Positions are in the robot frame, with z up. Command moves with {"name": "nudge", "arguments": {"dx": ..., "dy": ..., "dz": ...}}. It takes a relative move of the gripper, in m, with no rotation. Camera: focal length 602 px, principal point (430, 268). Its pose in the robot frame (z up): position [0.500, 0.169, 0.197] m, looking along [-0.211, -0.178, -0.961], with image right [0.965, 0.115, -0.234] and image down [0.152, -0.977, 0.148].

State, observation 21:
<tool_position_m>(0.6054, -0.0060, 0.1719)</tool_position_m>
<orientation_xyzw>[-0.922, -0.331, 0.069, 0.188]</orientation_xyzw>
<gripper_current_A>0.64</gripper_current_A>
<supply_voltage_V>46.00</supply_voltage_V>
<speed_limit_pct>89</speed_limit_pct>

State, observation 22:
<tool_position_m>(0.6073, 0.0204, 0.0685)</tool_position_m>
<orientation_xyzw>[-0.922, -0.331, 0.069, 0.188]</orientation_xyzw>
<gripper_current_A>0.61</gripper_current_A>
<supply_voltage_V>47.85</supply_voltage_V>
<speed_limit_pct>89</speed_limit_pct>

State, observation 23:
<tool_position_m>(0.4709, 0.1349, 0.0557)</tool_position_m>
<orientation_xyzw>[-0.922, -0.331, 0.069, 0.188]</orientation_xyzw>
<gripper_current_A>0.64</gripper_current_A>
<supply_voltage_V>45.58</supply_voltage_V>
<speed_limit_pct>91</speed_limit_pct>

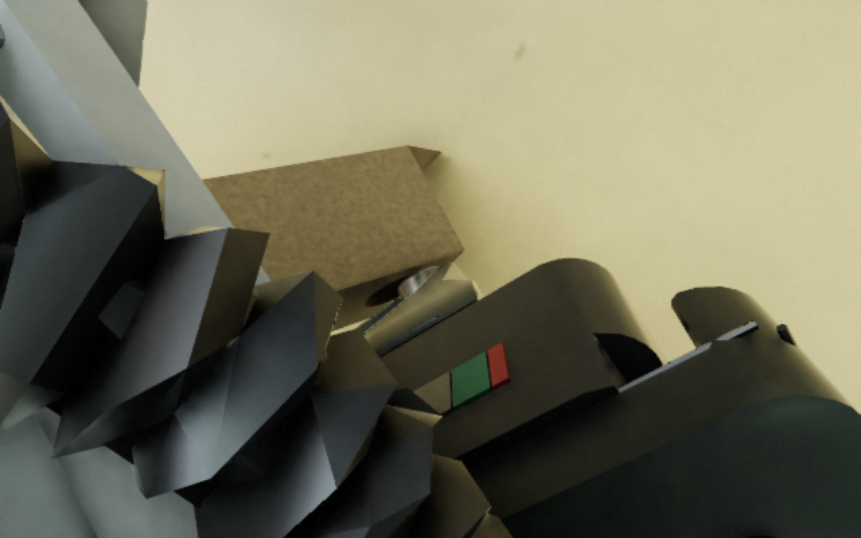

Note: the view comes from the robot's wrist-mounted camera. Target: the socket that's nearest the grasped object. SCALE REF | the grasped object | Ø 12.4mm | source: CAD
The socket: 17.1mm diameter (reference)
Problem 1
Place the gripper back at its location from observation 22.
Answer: {"name": "nudge", "arguments": {"dx": 0.1364, "dy": -0.1145, "dz": 0.0128}}
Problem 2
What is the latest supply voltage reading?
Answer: 45.58 V
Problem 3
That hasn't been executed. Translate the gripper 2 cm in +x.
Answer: {"name": "nudge", "arguments": {"dx": 0.0200, "dy": 0.0000, "dz": 0.0000}}
